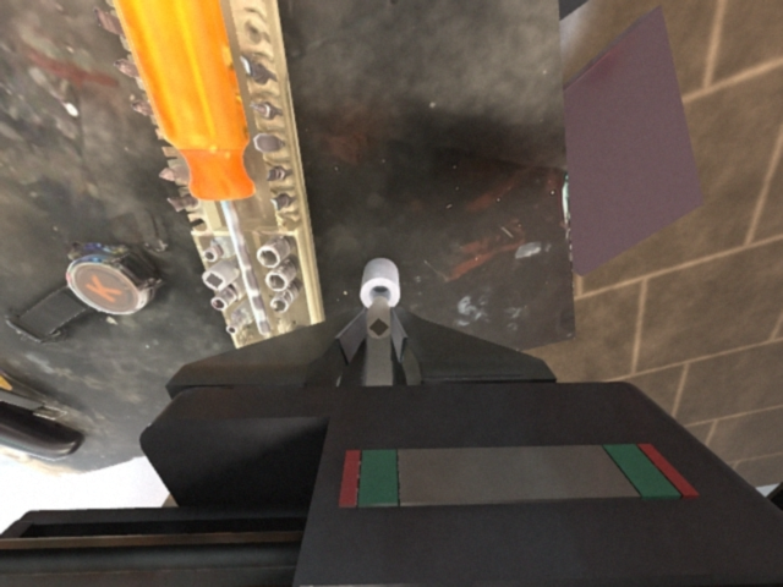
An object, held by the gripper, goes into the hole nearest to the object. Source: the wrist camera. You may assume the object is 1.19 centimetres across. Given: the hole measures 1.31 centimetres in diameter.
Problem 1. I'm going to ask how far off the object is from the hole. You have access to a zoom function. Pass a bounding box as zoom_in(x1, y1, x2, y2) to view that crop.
zoom_in(330, 240, 460, 370)
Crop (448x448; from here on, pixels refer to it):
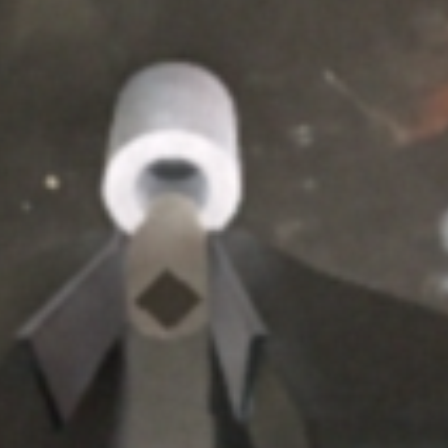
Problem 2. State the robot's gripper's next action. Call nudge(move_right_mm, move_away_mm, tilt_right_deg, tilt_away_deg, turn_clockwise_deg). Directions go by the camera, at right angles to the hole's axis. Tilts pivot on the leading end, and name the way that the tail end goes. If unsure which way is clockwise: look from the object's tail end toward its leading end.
nudge(-0.3, 6.0, 0, 7, 0)
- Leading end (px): (172, 216)
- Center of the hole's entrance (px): (171, 190)
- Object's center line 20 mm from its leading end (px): (169, 280)
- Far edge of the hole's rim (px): (170, 223)
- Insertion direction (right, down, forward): [-0.02, -0.50, 0.87]
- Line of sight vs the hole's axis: 30.4°
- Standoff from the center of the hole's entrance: 18.1 mm
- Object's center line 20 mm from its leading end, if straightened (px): (169, 296)
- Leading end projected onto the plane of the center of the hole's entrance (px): (174, 160)
